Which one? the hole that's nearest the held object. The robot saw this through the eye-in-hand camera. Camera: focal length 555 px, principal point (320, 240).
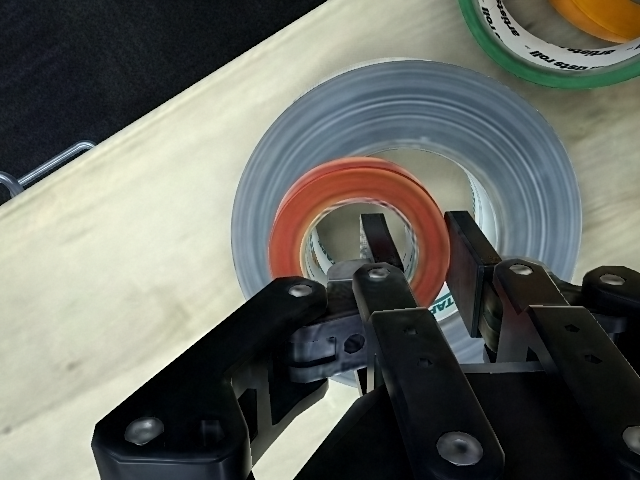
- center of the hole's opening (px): (401, 243)
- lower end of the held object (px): (356, 238)
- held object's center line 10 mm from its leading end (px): (358, 247)
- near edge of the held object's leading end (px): (344, 155)
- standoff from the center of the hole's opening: 38.6 mm
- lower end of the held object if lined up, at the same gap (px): (410, 283)

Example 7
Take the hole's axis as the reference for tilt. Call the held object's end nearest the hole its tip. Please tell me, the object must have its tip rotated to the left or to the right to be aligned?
To the right.

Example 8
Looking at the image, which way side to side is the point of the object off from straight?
Left

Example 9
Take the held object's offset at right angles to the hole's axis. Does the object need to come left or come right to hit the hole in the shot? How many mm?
Right, 15.6 mm

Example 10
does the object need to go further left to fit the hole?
no

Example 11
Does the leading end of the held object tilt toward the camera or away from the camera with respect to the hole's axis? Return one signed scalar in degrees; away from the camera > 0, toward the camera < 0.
+3

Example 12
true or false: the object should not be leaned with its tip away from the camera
true

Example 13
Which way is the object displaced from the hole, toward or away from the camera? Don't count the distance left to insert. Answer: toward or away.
toward

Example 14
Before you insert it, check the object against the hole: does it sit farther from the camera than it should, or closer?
Closer
